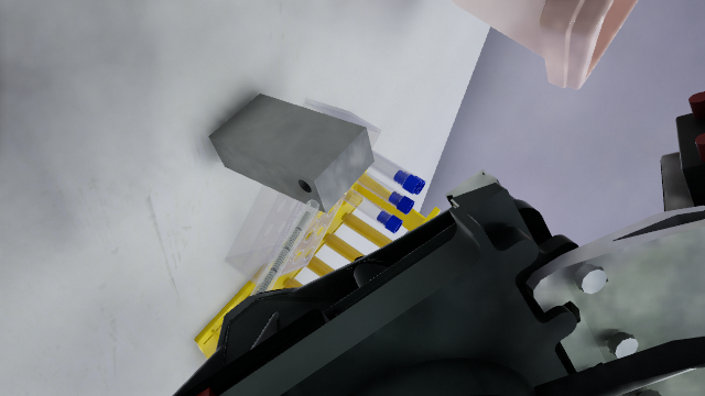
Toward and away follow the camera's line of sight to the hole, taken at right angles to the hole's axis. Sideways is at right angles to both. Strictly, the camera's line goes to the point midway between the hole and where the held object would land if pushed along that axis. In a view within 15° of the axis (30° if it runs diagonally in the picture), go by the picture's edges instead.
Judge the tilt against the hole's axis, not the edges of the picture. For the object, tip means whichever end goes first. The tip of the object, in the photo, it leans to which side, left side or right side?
left
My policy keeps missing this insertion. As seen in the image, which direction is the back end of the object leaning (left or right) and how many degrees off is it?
Right, 9 degrees
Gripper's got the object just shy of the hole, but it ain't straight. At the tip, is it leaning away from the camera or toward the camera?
Away
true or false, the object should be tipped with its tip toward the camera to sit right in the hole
true
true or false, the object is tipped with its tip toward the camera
false
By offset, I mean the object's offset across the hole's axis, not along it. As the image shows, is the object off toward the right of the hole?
Yes
